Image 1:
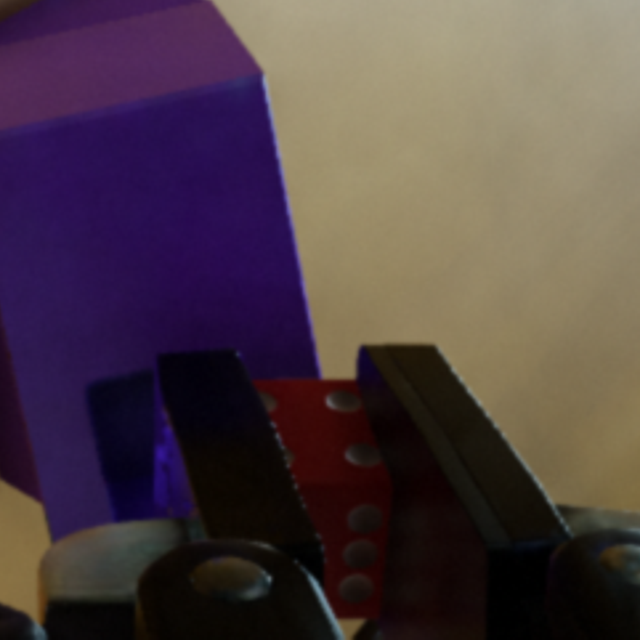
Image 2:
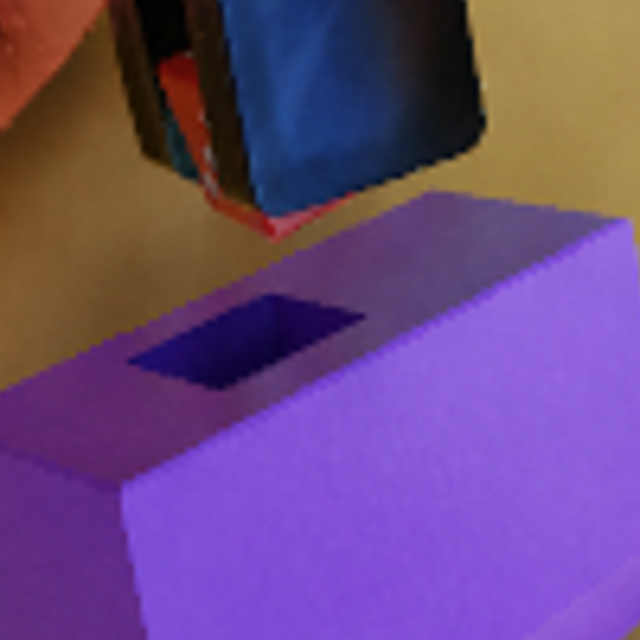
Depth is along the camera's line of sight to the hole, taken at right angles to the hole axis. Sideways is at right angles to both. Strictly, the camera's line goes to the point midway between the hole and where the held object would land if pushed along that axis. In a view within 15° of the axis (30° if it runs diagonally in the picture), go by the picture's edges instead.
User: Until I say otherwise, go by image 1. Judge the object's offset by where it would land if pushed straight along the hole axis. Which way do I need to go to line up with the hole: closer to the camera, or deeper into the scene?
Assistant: Deeper into the scene.
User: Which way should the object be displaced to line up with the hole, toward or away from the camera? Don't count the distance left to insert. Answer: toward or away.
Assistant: away
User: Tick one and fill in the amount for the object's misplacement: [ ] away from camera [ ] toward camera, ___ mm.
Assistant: Toward camera, 3 mm
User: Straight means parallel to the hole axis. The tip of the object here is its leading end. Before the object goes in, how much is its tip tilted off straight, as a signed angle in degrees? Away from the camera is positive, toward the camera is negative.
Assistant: -11°
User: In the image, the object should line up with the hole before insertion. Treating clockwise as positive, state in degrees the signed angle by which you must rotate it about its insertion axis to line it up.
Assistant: -13°
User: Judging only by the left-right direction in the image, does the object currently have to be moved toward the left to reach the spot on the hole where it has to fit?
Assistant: Yes
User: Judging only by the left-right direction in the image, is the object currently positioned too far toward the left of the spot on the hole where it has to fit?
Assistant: No
